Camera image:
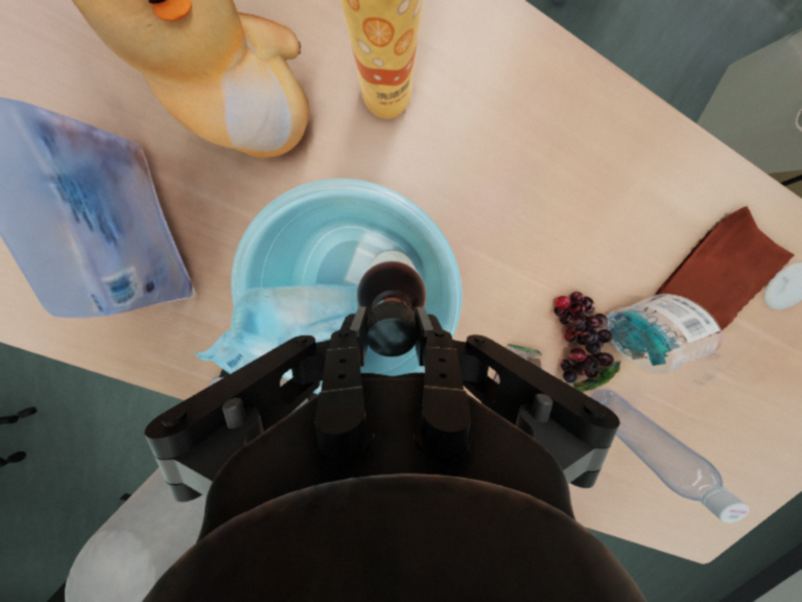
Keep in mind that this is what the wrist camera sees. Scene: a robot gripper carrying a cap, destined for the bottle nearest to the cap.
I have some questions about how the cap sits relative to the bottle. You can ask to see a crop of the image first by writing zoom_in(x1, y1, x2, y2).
zoom_in(330, 260, 450, 380)
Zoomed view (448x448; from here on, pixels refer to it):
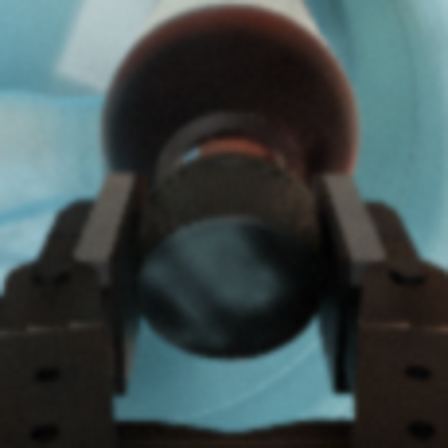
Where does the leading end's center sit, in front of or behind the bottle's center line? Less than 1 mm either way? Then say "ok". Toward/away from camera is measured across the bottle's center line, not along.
In front
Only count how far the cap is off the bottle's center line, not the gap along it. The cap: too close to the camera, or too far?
Too close
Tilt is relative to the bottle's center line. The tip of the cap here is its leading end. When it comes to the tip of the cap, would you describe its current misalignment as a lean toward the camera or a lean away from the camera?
Toward
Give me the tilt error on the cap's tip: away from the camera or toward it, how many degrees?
Toward the camera, 14°
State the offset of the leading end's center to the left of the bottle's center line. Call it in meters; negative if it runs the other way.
-0.0001
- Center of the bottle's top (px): (230, 185)
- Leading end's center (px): (229, 227)
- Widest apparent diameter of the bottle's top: 151 px
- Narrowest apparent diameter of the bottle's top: 141 px
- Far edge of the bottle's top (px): (229, 255)
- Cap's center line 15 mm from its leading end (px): (229, 284)
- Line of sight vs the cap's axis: 36°
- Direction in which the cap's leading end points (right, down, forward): [-0.03, -0.52, 0.85]
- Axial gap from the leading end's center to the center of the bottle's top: 0.0361 m
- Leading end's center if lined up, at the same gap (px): (228, 255)
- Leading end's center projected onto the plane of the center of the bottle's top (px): (231, 162)
